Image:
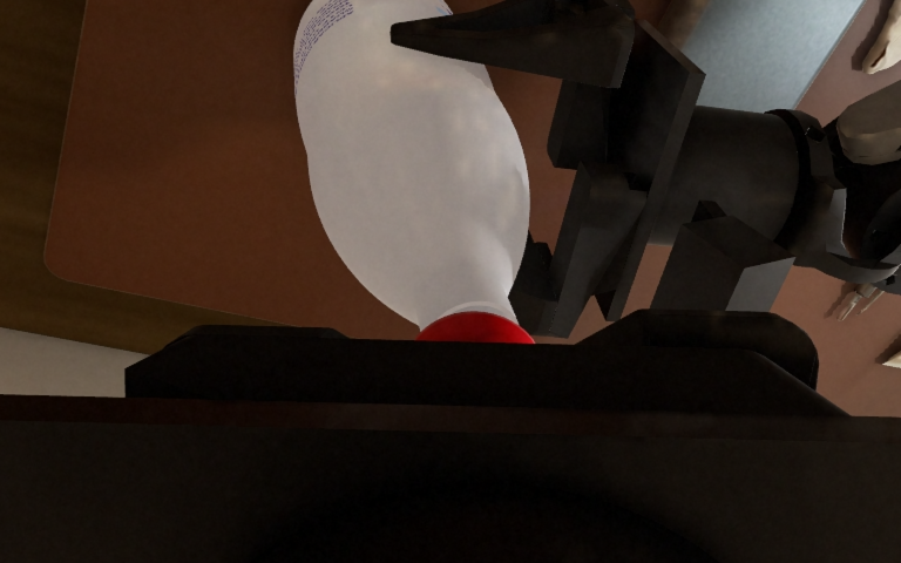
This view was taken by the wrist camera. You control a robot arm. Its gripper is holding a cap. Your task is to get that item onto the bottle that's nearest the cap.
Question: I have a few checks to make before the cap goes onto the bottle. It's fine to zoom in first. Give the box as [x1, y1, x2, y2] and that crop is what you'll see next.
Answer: [300, 150, 620, 470]
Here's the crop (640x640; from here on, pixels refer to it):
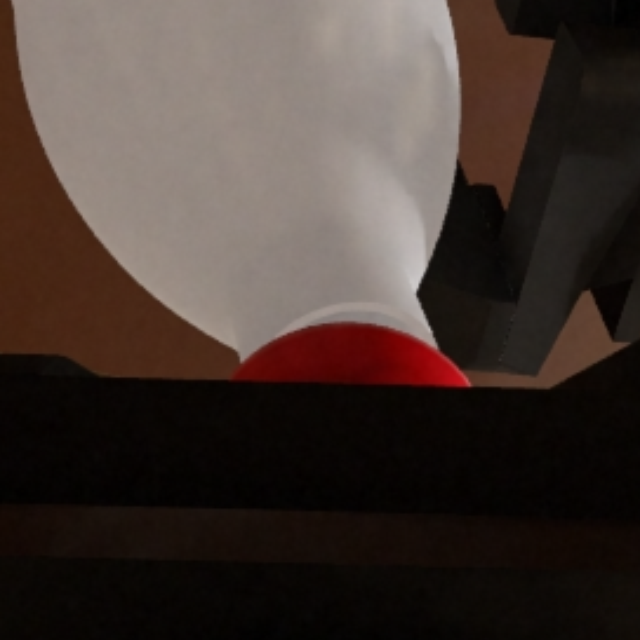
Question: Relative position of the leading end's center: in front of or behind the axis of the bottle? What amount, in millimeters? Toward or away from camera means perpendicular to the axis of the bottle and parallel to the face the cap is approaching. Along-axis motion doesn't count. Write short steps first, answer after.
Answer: Leading end at x=347, y=446, bottle at x=346, y=382
Gap along the axis ≈ 21.0 mm
Pushed straight on, it lands at x=311, y=332
Its miss has a component of 57.9 px toward the viewer
Scale that way ≈ 6.16 px/mm
Offset = 57.9 / 6.16 = 9.4 mm
=> in front, 9.4 mm
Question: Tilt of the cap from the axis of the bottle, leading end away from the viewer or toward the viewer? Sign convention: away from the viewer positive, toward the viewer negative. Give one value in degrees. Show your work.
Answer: If it were straight, the cap would be seen about 44° from end-on
It's seen about 31° from end-on
Its tail end leans 44 - 31 = 13° toward the viewer, so its leading end points away from the viewer
=> 13
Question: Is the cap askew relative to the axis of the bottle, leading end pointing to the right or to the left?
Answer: right
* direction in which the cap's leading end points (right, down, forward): [0.03, -0.40, 0.92]
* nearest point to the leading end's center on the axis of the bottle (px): x=384, y=497
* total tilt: 17°
